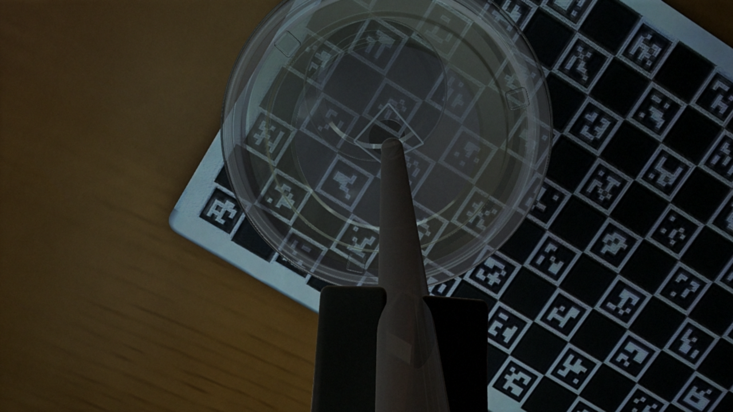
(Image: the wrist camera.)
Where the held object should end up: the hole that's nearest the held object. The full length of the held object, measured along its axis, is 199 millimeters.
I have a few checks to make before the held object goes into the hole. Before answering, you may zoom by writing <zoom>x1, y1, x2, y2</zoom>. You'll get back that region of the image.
<zoom>320, 80, 430, 190</zoom>
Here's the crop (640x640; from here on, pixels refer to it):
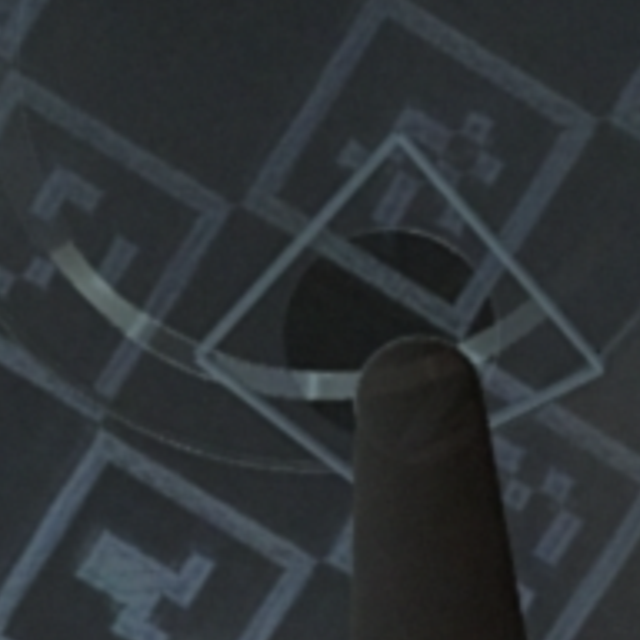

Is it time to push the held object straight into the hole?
No. Tilt the held object's rear end 4 degrees toward the bottom of the picture, pivoting on its leading end. Shift the held object 2 mm toward the bottom of the picture. Then slide it straight in.
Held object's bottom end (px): (419, 400)
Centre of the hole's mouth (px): (411, 318)
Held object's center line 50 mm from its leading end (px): (432, 572)
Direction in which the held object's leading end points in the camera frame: [0.02, -0.19, 0.98]
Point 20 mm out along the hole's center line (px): (419, 392)

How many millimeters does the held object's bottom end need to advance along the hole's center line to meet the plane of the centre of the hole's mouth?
Can't tell exactly when looking along the axis: about 28 to 55 mm. A look from the side would help.
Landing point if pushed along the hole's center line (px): (406, 281)
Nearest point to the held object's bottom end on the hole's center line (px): (425, 441)
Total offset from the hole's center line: 2 mm
